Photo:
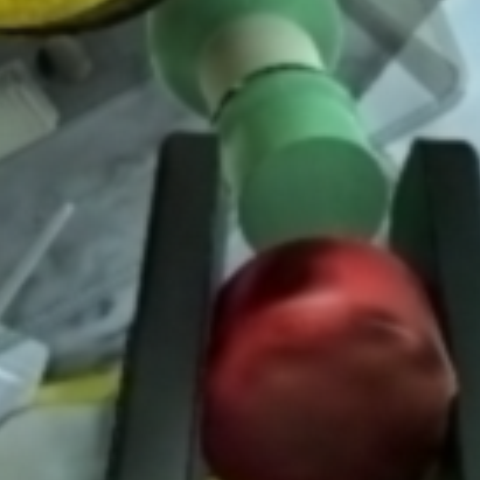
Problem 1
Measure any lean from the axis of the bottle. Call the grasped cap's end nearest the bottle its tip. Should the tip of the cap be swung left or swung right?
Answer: It should be swung left.
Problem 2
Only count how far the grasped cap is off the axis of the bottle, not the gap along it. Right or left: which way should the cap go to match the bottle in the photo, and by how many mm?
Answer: Right, 4.7 mm
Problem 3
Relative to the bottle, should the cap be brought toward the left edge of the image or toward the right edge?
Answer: It should be brought toward the right edge.
